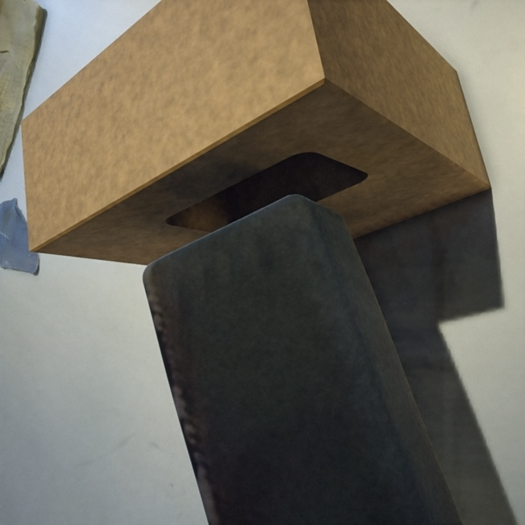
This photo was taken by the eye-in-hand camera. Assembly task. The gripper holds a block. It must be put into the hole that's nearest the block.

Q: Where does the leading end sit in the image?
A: x=239, y=236
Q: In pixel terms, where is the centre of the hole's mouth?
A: x=264, y=200
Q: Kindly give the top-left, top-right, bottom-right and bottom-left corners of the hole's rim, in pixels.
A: x=158, y=222, x=307, y=146, x=374, y=176, x=234, y=237
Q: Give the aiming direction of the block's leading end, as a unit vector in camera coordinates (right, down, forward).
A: [-0.30, -0.92, 0.27]
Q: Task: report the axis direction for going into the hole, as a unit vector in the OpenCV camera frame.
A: [-0.17, -0.95, 0.26]
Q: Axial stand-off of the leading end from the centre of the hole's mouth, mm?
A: 9.8 mm
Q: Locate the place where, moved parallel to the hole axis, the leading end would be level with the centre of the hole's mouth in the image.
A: x=233, y=201
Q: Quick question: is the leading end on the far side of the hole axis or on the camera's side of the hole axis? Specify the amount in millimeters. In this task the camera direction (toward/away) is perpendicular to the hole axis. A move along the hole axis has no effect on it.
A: 2.7 mm to the camera's side
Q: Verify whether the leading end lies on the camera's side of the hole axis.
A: yes
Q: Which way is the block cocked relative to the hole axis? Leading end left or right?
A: left
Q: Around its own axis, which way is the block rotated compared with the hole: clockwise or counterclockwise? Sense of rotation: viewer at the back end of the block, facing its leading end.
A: clockwise
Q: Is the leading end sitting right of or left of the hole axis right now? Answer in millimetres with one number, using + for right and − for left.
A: -8.3
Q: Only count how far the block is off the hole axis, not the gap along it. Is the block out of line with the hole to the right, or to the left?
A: left
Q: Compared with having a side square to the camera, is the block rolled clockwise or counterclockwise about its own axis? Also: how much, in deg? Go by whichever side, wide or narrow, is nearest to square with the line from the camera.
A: 25 deg counterclockwise
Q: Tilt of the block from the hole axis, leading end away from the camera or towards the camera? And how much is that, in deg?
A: 1 deg away
